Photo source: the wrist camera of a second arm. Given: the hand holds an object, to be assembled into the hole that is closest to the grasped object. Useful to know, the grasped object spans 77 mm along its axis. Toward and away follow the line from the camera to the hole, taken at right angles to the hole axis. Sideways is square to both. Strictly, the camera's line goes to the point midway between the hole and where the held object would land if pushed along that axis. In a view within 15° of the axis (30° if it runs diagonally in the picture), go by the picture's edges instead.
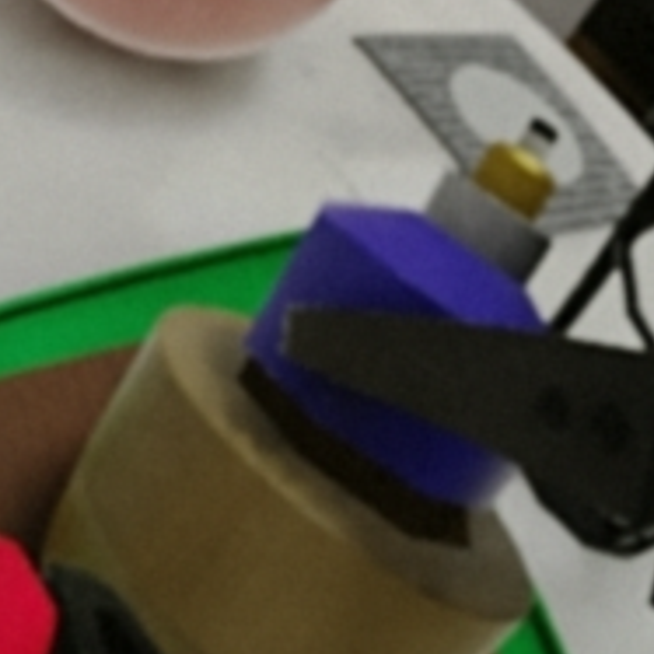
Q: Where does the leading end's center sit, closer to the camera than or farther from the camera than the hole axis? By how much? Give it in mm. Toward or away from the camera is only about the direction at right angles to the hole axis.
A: Can't tell exactly from this view: probably between 16.0 mm closer and 3.0 mm closer. A closer look or another angle would help.
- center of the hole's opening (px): (360, 444)
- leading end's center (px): (370, 408)
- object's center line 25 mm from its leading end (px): (428, 319)
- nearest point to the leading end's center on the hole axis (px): (385, 409)
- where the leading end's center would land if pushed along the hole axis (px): (345, 443)
